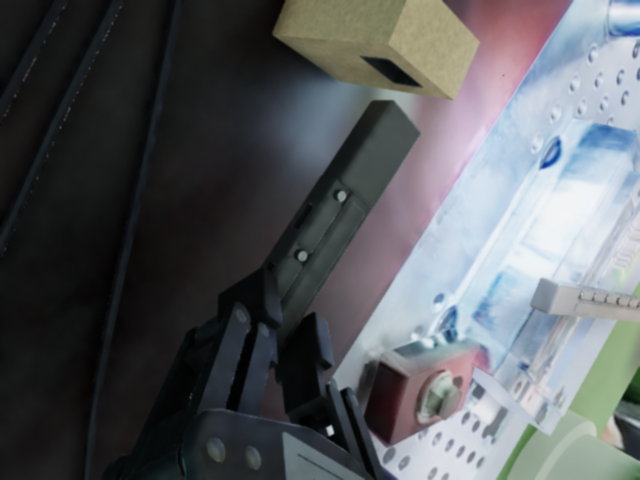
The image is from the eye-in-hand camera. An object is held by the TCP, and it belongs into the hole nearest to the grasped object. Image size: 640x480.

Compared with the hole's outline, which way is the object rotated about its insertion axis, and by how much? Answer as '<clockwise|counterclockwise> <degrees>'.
counterclockwise 10
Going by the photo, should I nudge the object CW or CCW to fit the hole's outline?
Nudge it 10° CW.
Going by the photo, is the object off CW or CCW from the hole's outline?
It's off 10° CCW.
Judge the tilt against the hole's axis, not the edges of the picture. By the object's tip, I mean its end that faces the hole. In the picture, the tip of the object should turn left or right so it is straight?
left
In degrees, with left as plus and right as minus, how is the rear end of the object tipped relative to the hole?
+10°
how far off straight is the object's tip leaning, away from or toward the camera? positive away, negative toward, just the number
+12°
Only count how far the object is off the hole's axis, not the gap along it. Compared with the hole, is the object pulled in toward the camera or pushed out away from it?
Pushed out
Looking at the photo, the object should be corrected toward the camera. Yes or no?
Yes
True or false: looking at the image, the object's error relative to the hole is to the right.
True
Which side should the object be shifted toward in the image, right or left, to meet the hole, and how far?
Left, 8 mm
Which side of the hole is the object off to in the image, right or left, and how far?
Right, 8 mm
